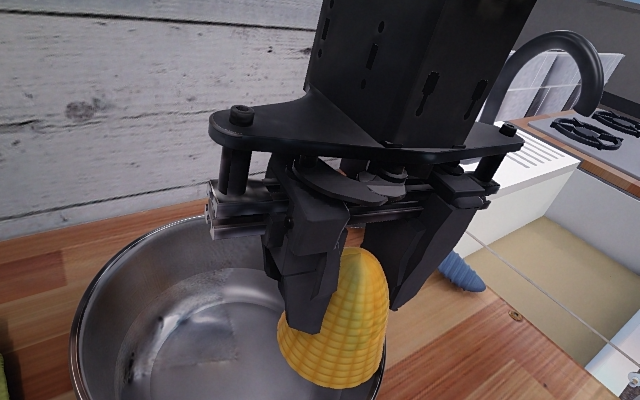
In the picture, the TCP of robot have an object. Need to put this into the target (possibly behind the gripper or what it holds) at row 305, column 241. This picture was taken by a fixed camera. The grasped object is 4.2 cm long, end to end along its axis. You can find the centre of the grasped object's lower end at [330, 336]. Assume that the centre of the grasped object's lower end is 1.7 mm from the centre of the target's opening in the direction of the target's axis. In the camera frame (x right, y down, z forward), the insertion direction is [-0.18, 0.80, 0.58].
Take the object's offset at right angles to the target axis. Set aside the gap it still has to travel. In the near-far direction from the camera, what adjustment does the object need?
Move it farther from the camera.
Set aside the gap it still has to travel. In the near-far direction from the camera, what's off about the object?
It's too near the camera.
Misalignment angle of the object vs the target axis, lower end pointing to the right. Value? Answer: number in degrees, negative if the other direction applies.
-2
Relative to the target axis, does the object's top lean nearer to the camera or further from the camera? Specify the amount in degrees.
Further, 4 deg
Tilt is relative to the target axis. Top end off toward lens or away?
away
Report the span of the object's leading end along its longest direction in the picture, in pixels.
110 px
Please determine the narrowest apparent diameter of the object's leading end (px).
87 px
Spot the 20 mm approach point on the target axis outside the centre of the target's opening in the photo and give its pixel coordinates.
[244, 270]
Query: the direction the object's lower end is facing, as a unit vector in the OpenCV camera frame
[-0.23, 0.83, 0.51]
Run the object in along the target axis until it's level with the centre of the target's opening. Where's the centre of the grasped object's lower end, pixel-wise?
[329, 339]
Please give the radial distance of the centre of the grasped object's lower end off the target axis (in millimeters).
37 mm
